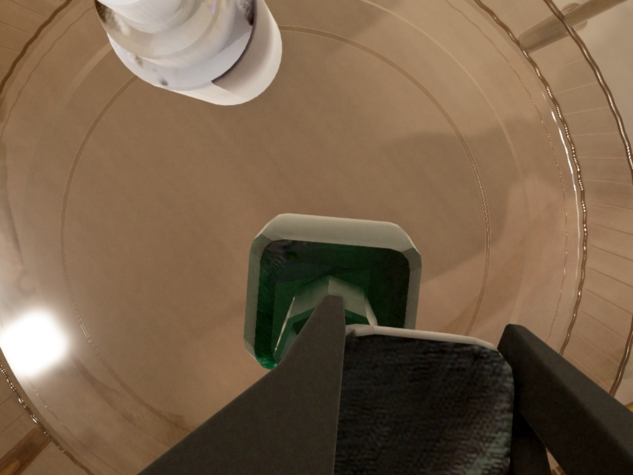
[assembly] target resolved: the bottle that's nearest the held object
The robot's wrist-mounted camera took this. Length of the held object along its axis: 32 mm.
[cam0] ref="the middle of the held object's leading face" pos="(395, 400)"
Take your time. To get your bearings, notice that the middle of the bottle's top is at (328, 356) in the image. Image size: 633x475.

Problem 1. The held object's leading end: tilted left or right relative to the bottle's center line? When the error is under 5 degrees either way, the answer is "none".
none
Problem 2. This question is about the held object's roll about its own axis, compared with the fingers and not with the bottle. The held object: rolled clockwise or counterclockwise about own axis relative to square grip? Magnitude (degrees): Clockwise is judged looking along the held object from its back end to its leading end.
Counterclockwise, 3 degrees
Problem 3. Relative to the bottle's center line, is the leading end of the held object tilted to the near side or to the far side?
Far side
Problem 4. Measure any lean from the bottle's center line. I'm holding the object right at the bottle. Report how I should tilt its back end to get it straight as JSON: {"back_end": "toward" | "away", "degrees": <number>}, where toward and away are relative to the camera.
{"back_end": "away", "degrees": 15}
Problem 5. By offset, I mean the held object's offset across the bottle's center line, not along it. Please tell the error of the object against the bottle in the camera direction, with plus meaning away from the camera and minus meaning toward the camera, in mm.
+6.4 mm
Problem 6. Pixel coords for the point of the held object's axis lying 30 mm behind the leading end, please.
(417, 422)
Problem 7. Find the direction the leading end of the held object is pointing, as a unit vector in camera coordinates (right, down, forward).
[0.00, 0.13, 0.99]
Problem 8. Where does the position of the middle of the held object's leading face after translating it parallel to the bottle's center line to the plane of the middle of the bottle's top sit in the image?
(390, 379)
